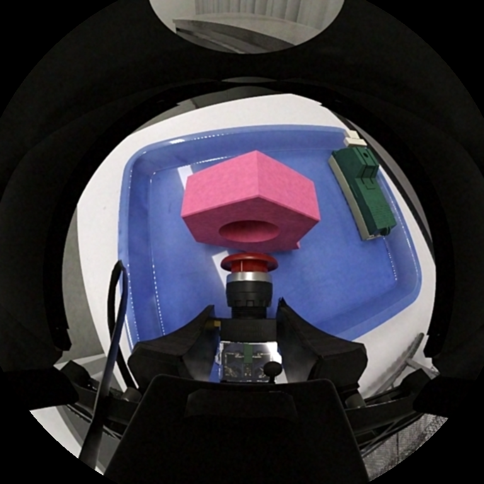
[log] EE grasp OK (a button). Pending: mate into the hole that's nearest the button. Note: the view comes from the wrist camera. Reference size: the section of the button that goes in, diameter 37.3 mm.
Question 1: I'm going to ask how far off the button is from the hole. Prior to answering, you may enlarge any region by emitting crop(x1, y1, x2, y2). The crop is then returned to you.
crop(150, 160, 380, 390)
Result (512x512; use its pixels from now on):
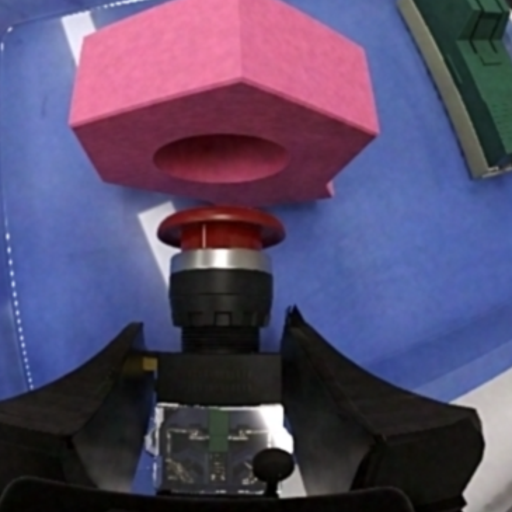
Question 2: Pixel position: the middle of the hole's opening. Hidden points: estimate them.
(221, 161)
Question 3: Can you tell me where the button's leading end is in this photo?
(221, 218)
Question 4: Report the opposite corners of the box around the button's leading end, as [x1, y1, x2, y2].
[167, 200, 274, 233]
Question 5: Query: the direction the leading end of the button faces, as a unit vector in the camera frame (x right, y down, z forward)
[0.02, -0.92, 0.39]
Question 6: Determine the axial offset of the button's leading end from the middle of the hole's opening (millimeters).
15.8
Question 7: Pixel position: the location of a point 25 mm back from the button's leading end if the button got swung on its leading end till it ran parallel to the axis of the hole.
(221, 304)
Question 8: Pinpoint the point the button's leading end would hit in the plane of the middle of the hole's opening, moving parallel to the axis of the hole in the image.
(220, 167)
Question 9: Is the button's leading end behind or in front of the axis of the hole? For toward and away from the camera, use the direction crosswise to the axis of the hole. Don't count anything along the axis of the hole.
behind
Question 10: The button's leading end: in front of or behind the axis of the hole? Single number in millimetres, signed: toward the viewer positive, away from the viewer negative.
-5.0
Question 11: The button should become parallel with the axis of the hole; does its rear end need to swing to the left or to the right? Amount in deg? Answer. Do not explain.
0.3° right
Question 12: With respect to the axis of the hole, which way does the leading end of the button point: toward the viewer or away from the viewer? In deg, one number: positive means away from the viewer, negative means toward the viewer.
5.1
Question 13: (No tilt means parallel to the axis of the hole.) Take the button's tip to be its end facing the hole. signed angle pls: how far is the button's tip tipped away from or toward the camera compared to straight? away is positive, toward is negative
+5.1°
